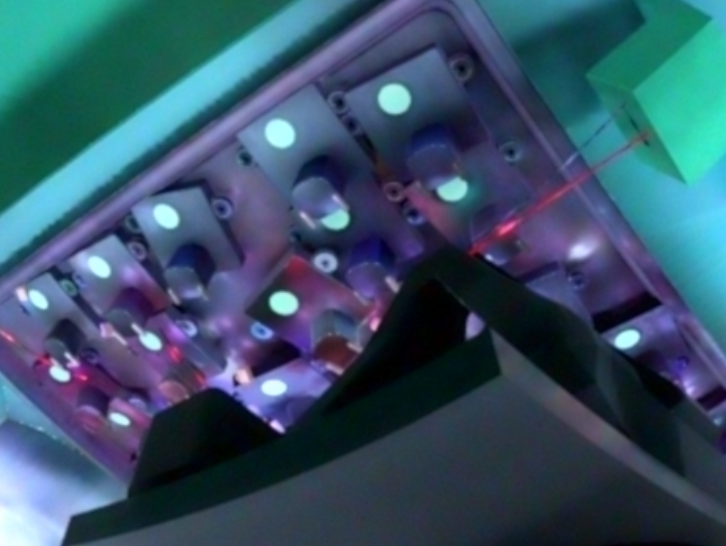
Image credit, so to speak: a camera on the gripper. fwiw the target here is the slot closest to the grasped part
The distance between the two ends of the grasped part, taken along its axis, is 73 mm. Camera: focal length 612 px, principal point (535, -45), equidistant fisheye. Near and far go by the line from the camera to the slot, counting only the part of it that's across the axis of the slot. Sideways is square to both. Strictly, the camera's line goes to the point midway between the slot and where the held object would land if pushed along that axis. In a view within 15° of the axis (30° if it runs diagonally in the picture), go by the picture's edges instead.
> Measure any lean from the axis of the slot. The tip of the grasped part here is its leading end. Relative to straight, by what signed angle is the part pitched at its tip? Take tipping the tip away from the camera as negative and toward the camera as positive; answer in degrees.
+9°
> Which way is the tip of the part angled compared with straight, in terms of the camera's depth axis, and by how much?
Toward the camera, 9°
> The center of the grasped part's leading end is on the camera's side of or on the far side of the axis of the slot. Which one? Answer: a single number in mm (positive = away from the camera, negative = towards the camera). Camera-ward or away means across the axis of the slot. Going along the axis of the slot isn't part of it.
-8.4
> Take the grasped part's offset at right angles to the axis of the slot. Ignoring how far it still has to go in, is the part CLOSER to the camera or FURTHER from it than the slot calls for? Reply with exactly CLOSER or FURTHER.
CLOSER
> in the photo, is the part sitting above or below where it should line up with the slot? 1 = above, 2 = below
1
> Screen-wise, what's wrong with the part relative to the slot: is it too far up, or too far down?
It's too far up on the screen.
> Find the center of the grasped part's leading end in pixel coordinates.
(637, 118)
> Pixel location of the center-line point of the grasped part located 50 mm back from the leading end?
(484, 237)
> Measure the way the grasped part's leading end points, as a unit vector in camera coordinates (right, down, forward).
[0.79, -0.59, 0.18]
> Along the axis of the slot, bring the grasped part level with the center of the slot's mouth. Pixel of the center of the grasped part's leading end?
(639, 117)
